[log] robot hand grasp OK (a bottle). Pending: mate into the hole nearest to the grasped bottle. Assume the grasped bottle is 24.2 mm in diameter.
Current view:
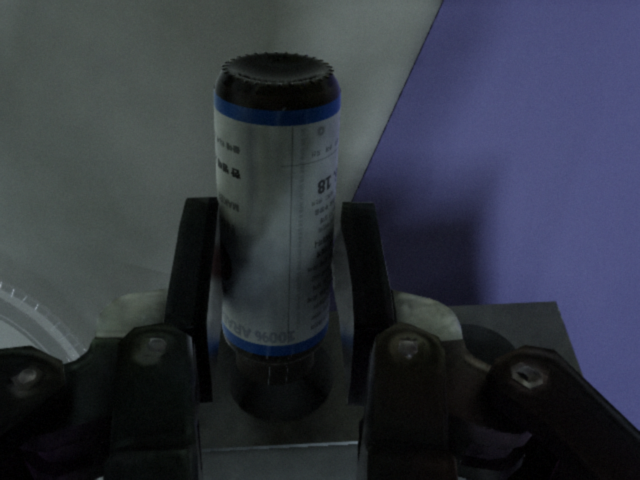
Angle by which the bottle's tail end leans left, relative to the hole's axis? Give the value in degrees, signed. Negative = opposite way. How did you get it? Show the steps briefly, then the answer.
Leading end at [275, 359]
50 mm back along its center line: [277, 165]
If it were straight, that would be at [260, 202]
The difference has a component of 19.8 px right
At about 5.18 px/mm, that's 19.8 / 5.18 = 3.8 mm
Its tail end leans asin(3.8 / 50) = 4° that way, so its leading end points left
So: -4
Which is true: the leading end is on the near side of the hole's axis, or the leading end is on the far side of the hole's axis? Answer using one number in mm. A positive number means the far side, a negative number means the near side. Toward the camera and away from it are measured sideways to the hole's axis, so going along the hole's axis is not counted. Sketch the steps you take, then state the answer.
Leading end at [275, 359], hole at [281, 374]
Gap along the axis ≈ 2.9 mm
Pushed straight in, it lands at [275, 366]
Its miss has a component of 9.1 px to the far side
Scale that way ≈ 3.53 px/mm
Offset = 9.1 / 3.53 = 2.6 mm
So: 2.6
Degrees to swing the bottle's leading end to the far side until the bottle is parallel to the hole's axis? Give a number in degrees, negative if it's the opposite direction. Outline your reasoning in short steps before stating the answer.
If it were straight, the bottle would be seen about 35° from end-on
It's seen about 50° from end-on
Its tail end leans 50 - 35 = 15° to the far side, so its leading end points to the near side
So: 15
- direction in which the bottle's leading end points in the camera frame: [-0.04, 0.86, 0.51]
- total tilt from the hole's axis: 15°
